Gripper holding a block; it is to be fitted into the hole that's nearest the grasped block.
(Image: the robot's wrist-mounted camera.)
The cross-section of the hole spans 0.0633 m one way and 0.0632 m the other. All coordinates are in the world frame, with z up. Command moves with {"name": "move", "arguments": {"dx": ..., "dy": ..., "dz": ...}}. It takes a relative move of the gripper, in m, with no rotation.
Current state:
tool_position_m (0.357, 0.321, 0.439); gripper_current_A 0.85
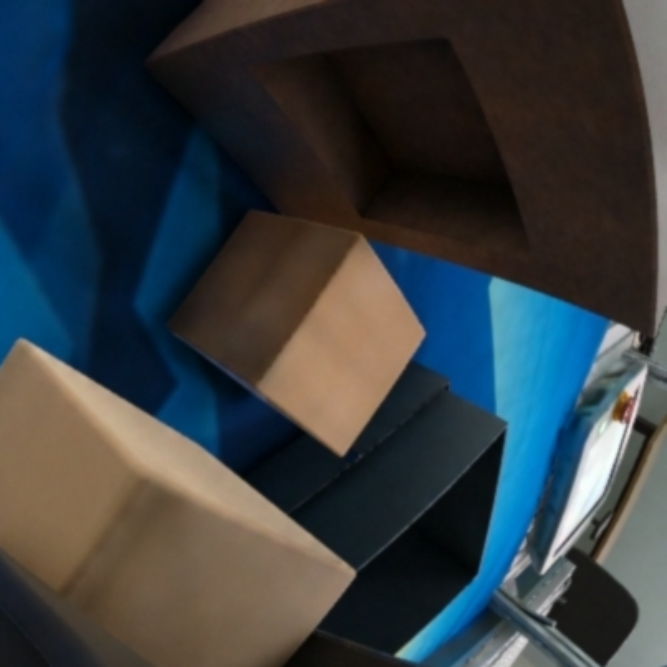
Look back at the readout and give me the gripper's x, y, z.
(0.357, 0.321, 0.439)
